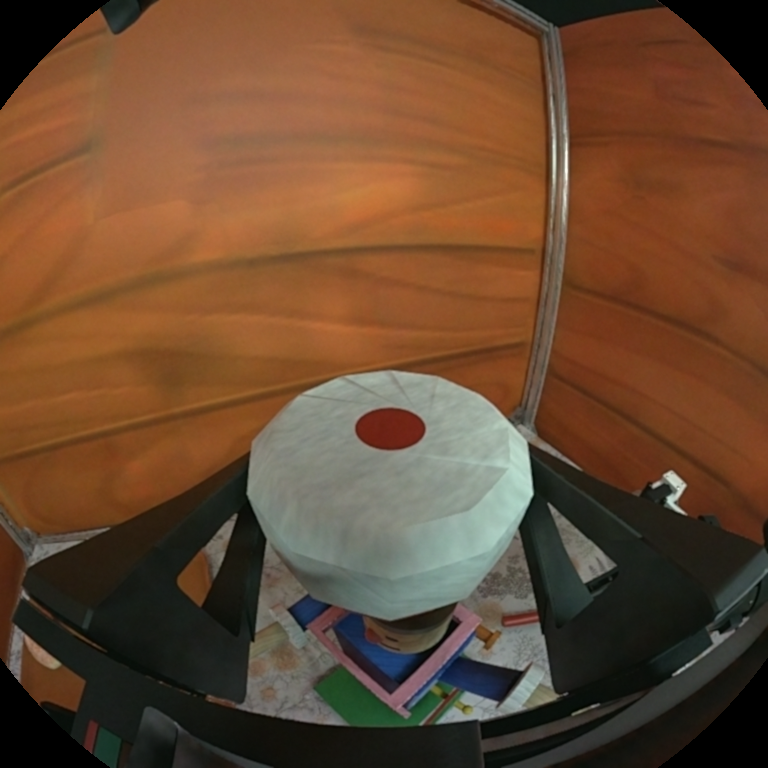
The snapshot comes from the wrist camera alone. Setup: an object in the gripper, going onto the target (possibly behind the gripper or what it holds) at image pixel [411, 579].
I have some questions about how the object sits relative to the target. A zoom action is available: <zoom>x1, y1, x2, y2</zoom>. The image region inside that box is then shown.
<zoom>250, 370, 580, 700</zoom>
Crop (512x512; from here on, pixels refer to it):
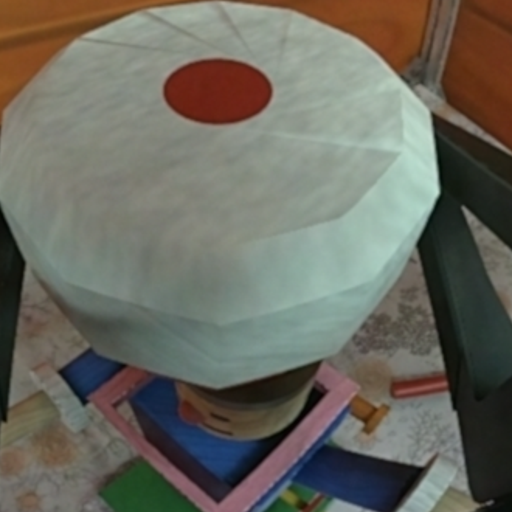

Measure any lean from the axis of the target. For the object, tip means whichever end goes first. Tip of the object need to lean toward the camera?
Yes

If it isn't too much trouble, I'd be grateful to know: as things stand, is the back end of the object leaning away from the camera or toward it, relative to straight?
Toward
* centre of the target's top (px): (249, 324)
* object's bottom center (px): (215, 282)
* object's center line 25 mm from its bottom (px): (216, 221)
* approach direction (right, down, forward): [0.01, 0.88, 0.47]
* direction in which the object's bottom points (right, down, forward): [0.00, 0.87, 0.49]
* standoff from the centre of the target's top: 24 mm
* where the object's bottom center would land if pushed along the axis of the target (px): (215, 326)
